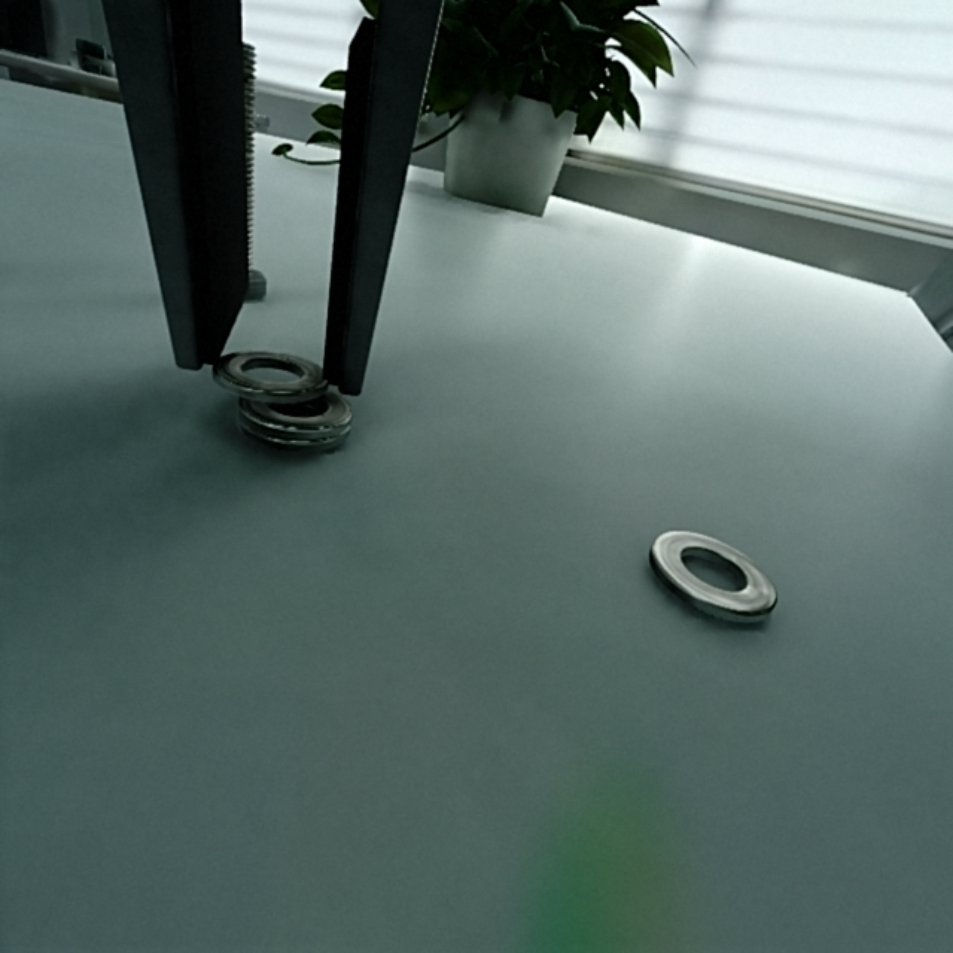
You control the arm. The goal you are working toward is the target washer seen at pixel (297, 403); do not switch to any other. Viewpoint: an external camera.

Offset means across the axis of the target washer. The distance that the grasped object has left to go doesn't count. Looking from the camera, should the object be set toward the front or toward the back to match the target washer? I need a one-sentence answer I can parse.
It should be set toward the front.
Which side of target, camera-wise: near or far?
Far.
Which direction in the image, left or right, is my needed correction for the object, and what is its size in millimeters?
Right, 4.5 mm
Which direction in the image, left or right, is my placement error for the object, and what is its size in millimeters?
Left, 4.5 mm
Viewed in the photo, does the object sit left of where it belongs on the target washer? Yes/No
Yes
